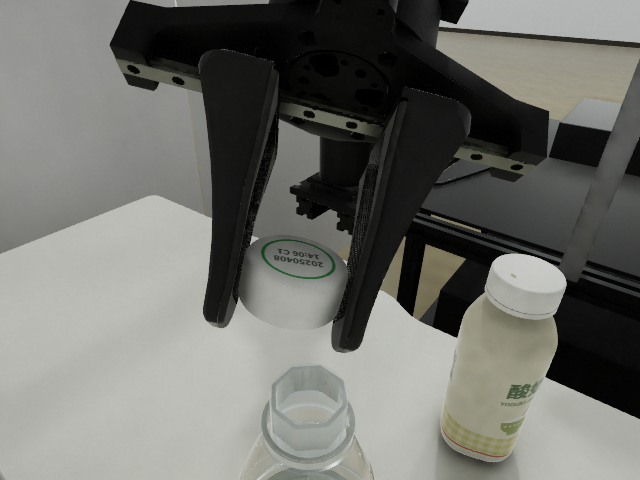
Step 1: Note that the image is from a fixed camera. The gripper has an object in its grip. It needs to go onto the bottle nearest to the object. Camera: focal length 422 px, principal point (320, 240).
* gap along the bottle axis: 30 mm
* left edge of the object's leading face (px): (238, 288)
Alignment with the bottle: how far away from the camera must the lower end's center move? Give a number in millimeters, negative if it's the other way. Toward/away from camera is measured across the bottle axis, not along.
-12
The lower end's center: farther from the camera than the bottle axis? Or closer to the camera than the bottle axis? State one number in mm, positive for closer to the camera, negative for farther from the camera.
-12
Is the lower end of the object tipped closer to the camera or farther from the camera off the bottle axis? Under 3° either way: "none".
closer
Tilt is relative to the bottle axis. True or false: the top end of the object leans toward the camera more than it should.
False
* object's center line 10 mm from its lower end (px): (295, 270)
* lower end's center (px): (289, 297)
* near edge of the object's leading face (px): (289, 330)
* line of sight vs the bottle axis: 38°
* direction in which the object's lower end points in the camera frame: [-0.23, 0.87, 0.43]
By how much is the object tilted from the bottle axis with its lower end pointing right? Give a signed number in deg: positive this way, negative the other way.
-12
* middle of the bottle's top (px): (308, 393)
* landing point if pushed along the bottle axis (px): (290, 364)
